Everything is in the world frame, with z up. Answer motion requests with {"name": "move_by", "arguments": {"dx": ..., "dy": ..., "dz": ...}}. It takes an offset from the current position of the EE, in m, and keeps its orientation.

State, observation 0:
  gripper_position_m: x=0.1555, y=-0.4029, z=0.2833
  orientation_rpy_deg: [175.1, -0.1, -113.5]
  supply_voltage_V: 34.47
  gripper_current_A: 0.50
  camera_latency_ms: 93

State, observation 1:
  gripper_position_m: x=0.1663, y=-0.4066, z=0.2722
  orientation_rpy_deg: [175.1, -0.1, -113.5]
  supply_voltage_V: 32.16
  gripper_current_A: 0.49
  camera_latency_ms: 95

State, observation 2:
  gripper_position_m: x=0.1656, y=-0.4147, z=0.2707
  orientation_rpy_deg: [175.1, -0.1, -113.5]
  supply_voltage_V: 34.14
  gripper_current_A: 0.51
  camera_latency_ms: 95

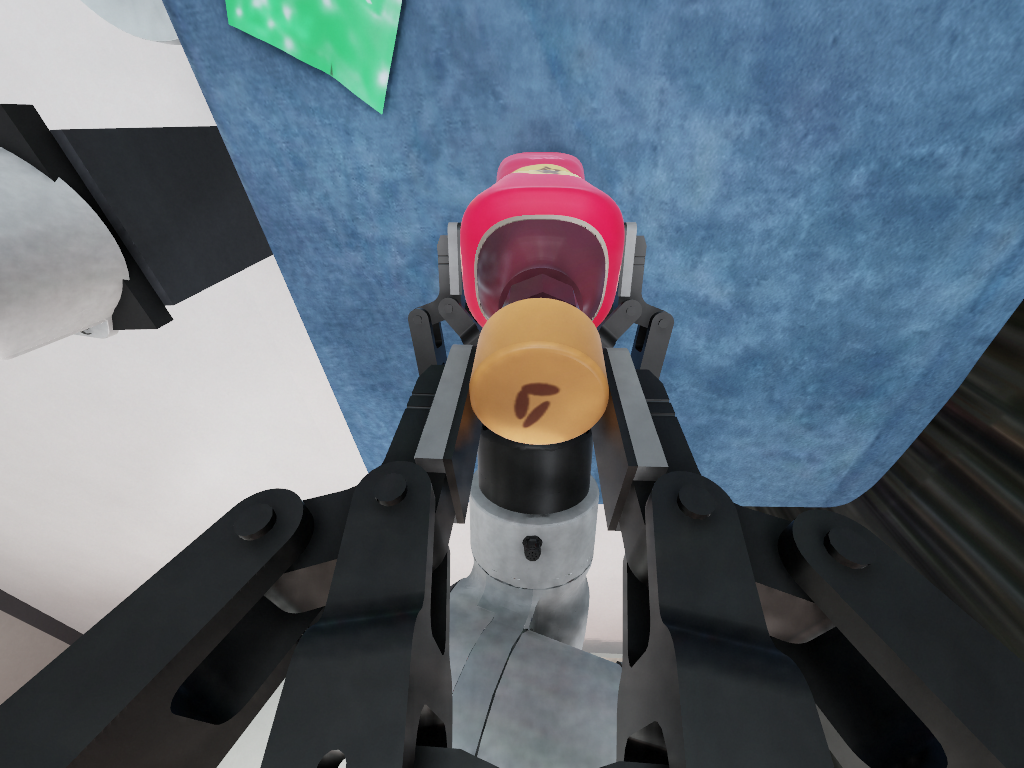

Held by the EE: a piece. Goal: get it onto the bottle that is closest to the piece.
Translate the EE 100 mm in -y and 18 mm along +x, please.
{"name": "move_by", "arguments": {"dx": 0.0180, "dy": -0.1000, "dz": 0.0000}}
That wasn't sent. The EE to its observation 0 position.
{"name": "move_by", "arguments": {"dx": -0.0101, "dy": 0.0118, "dz": 0.0126}}
